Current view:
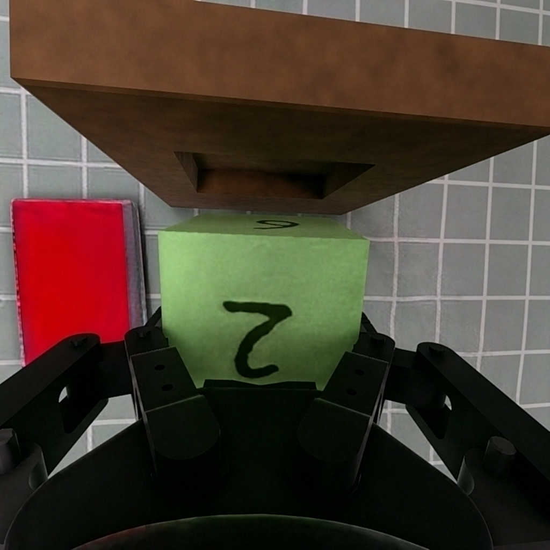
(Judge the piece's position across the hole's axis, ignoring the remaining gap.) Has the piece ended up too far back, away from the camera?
No
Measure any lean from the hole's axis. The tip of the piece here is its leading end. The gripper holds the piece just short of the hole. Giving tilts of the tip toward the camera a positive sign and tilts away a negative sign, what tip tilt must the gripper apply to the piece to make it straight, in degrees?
-13°
